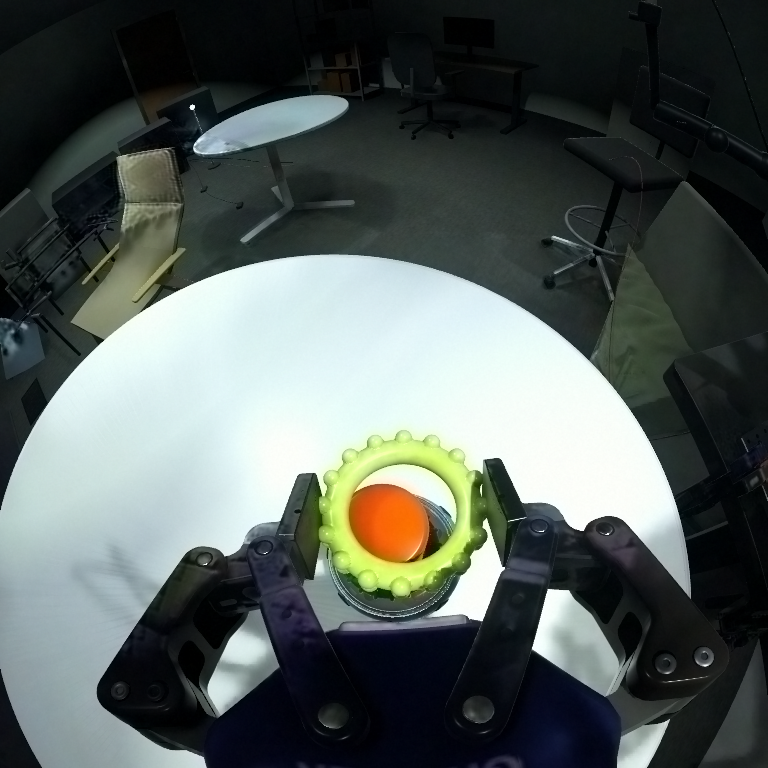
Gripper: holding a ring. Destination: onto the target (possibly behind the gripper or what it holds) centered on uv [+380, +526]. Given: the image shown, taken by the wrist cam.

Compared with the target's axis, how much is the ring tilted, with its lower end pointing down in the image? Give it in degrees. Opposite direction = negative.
+5
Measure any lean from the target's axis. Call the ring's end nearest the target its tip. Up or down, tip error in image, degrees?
Down 5°
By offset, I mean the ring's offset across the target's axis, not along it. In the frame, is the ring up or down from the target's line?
It's up from the line in the frame.
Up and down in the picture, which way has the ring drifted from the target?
Up
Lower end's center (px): [403, 517]
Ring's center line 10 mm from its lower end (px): [402, 509]
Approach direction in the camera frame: [0.08, 0.53, 0.85]
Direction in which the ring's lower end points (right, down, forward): [0.08, 0.60, 0.80]
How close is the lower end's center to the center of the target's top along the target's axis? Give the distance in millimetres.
Can't tell exactly when looking along the axis: probably 0 to 11 mm. A side view would settle it.
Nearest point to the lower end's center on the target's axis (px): [379, 524]
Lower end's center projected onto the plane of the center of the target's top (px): [403, 519]
